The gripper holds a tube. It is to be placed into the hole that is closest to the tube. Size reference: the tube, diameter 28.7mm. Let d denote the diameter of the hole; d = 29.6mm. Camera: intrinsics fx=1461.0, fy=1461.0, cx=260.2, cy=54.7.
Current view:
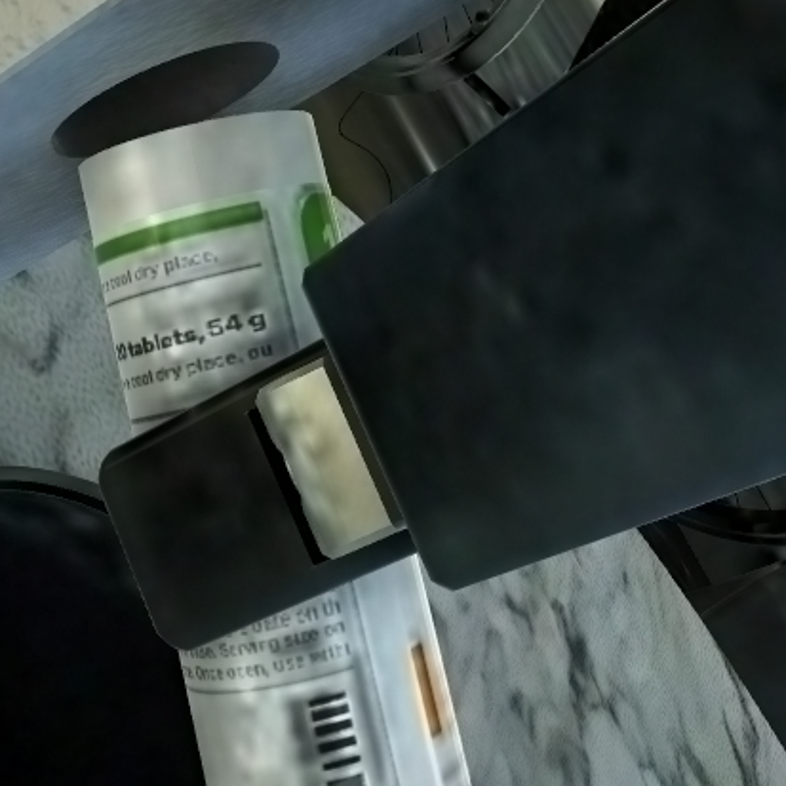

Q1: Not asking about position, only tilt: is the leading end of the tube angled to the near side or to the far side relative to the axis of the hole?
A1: near side

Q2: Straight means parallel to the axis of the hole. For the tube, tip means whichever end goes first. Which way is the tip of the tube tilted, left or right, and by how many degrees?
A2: Right, 10.5 degrees

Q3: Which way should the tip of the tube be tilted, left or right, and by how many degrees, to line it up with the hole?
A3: Left, 10.5 degrees

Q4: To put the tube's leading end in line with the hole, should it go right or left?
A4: left
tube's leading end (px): (195, 142)
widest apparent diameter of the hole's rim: 247 px
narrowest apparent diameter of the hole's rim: 69 px
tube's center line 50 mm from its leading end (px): (291, 571)
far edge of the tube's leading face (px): (204, 158)
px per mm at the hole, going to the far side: 2.3
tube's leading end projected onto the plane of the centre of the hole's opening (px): (177, 99)
